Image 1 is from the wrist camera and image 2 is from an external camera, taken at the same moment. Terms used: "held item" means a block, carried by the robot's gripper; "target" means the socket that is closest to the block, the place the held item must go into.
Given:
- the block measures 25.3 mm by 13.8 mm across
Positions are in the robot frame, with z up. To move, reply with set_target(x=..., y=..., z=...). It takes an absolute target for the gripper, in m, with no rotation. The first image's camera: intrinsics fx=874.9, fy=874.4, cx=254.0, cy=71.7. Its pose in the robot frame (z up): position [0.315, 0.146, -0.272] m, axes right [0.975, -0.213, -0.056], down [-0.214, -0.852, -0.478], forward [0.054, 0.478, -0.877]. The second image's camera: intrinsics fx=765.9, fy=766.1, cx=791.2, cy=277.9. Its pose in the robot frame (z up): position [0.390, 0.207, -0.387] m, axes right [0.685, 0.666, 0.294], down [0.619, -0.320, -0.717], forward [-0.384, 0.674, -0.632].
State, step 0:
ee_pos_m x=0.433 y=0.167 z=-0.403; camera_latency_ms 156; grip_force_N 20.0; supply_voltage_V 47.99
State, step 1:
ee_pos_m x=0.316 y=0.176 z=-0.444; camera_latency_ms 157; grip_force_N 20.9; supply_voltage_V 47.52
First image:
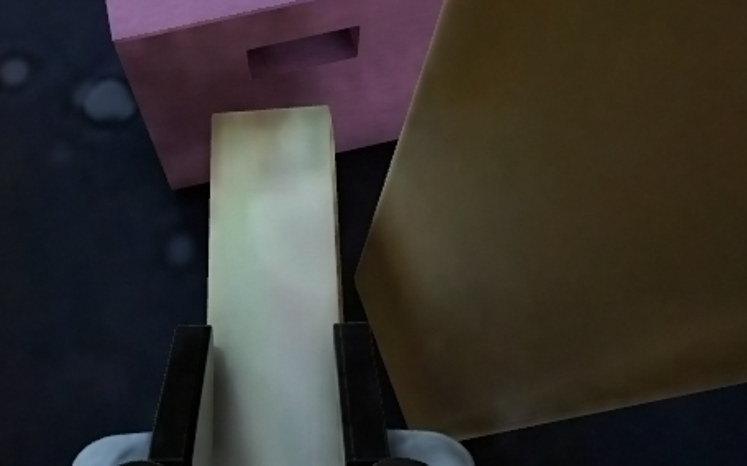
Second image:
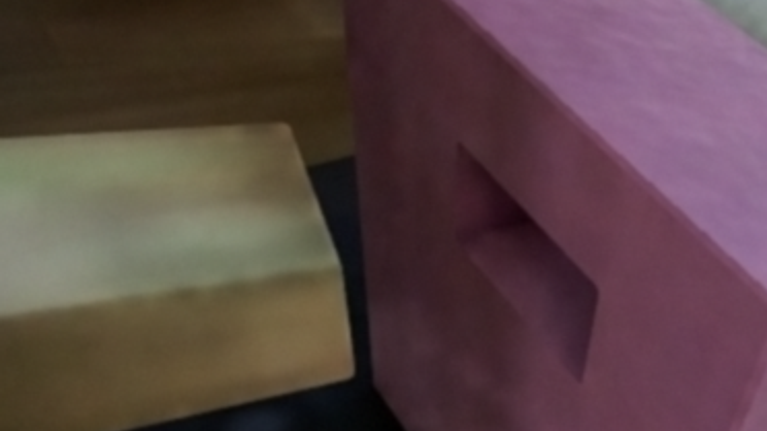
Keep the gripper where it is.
set_target(x=0.316, y=0.176, z=-0.444)
